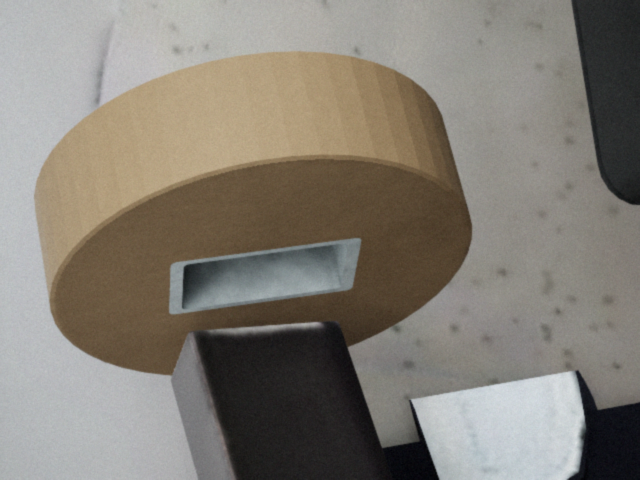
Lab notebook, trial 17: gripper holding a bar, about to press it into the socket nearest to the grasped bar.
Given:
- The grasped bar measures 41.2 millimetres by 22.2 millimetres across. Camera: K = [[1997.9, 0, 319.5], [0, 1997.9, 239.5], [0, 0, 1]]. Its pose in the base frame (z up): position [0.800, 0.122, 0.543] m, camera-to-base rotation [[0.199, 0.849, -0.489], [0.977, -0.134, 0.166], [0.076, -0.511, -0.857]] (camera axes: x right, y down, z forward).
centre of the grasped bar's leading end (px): (253, 348)
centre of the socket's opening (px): (264, 276)
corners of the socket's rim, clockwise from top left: (183, 264), (348, 242), (340, 287), (181, 309)
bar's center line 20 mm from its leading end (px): (274, 413)
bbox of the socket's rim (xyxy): [181, 242, 348, 309]
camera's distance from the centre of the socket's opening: 51.6 cm
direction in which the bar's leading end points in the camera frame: [-0.27, -0.78, 0.56]
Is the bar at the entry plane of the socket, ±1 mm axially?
no
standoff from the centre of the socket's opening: 1.6 cm
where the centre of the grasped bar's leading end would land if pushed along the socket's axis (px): (242, 295)
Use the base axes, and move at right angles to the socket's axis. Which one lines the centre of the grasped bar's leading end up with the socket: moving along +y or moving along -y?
+y
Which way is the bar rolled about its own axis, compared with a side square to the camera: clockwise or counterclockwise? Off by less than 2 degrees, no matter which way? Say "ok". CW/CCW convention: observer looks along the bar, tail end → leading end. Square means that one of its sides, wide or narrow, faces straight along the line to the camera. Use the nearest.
clockwise
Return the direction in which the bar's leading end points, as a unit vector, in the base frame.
[-0.99, -0.07, -0.10]
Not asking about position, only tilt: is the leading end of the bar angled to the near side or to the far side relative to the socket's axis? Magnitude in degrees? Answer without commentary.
5 degrees to the far side
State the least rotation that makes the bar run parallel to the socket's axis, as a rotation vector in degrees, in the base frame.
[0, 6, -4]
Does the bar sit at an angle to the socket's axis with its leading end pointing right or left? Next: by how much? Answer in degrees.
5 degrees left
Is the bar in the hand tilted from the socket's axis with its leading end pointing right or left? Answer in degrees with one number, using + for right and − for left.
-5
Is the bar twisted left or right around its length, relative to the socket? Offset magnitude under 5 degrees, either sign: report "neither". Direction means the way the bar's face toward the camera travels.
right
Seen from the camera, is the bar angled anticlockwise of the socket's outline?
No
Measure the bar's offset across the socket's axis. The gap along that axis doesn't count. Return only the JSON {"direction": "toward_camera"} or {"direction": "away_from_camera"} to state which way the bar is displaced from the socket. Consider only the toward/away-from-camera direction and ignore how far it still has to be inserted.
{"direction": "away_from_camera"}
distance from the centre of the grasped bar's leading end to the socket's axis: 1.0 cm
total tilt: 7 degrees
